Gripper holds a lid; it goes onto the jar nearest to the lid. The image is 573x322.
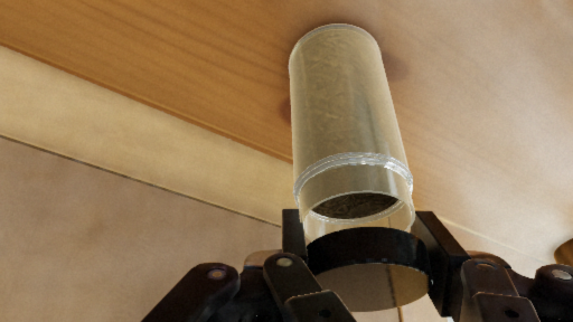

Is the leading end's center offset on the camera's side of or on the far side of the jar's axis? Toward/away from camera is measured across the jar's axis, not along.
Far side
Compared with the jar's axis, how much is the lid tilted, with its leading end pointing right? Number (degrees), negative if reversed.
1
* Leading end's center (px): (362, 257)
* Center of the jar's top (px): (357, 222)
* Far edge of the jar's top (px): (360, 248)
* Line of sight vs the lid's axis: 65 degrees
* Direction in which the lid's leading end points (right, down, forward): [0.00, -0.79, 0.62]
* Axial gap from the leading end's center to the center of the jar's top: 8 mm
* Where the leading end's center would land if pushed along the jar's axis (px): (359, 237)
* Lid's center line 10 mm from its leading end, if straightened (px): (366, 283)
